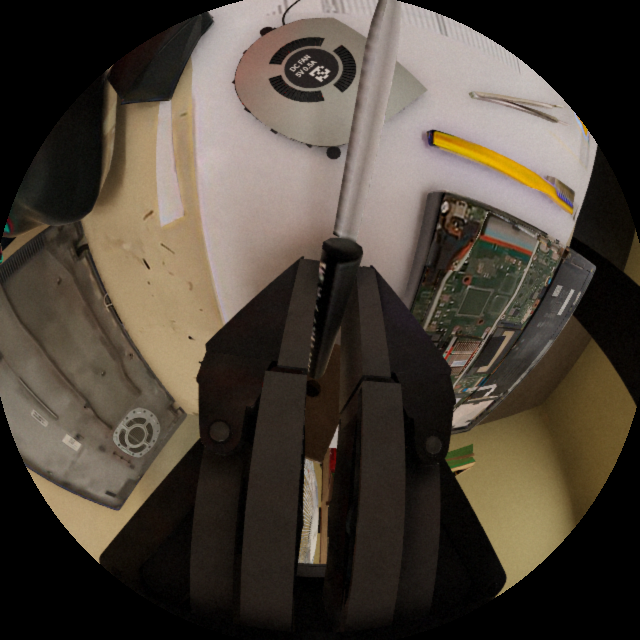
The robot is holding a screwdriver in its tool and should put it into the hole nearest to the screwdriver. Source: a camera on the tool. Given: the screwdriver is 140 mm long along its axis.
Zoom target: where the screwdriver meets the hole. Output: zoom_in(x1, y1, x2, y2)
zoom_in(250, 310, 350, 410)
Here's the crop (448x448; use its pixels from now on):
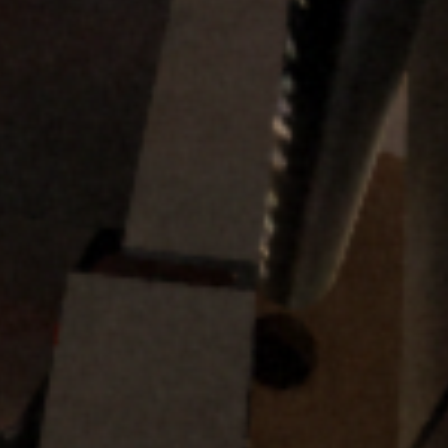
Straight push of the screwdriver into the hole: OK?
Yes. It's lined up and straight, so push it straight in.
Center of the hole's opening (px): (279, 350)
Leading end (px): (292, 265)
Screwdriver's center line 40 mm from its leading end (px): (341, 40)
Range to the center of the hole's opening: 14.1 cm
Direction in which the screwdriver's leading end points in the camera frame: [-0.11, 0.62, 0.78]
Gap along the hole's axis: 28.8 mm
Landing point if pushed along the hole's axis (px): (276, 352)
